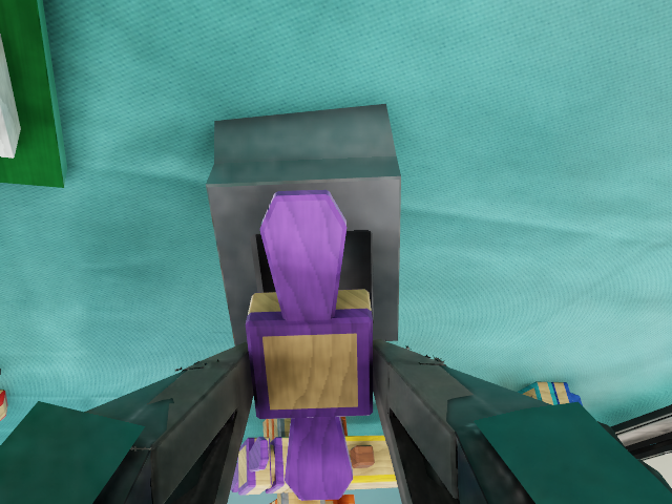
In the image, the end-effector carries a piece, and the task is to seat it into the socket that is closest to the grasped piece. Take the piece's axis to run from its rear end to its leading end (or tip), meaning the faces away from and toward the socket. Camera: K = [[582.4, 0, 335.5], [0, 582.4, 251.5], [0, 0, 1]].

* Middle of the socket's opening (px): (314, 282)
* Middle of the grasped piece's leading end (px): (313, 337)
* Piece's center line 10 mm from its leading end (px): (312, 359)
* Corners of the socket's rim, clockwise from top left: (249, 234), (372, 229), (373, 325), (263, 329)
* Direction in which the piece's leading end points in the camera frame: [-0.02, -0.44, 0.90]
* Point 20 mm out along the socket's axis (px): (312, 324)
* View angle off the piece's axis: 34.7°
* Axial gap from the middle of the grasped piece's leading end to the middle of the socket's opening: 18.1 mm
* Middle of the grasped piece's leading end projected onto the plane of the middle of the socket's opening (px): (314, 298)
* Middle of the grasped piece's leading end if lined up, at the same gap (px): (313, 320)
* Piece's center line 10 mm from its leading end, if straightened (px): (312, 362)

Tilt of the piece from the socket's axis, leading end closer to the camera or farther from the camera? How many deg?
6.1° farther

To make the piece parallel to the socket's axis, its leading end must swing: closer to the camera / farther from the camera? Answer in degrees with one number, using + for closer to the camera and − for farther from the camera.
6.1

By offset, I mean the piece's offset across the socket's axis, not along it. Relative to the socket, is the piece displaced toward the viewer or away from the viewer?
Away from the viewer
